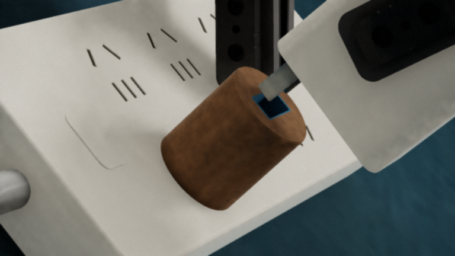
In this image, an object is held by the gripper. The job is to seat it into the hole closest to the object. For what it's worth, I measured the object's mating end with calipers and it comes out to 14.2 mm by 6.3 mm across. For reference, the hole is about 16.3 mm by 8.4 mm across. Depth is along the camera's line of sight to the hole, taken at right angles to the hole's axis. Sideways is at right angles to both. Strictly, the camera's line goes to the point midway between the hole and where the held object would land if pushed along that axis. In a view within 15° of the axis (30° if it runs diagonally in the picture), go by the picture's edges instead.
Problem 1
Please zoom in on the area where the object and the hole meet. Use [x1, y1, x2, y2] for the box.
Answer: [190, 0, 350, 160]
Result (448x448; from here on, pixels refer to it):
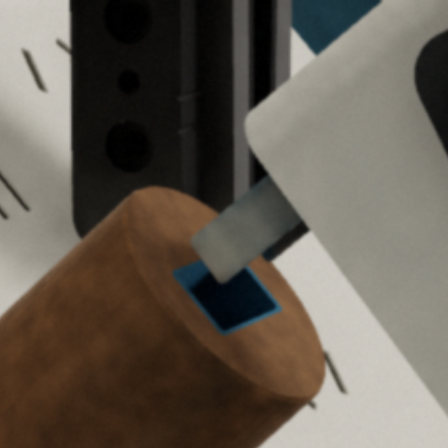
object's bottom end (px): (229,251)
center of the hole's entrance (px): (227,291)
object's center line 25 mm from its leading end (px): (387,122)
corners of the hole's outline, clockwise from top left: (175,273), (232,251), (278,308), (223,331)
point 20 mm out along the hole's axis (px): (349,179)
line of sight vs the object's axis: 63.7 degrees
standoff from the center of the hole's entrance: 4.6 mm
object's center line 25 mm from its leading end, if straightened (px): (383,109)
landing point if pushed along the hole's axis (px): (201,277)

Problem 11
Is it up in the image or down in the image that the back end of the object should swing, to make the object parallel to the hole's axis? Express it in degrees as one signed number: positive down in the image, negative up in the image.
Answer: -3.0

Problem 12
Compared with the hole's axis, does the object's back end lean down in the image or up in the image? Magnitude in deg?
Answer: down, 3.0 degrees

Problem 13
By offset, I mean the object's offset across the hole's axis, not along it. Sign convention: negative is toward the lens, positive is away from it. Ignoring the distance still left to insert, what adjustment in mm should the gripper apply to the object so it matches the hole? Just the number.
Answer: 2.7

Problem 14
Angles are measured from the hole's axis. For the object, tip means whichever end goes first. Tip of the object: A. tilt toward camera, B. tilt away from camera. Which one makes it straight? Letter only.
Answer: A

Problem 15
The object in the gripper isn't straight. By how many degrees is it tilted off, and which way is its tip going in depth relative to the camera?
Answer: 3.4°, tip away from the camera

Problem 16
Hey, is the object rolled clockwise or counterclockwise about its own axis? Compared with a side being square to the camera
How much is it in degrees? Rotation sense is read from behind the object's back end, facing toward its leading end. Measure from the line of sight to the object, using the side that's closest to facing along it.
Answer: clockwise, 6.8 degrees
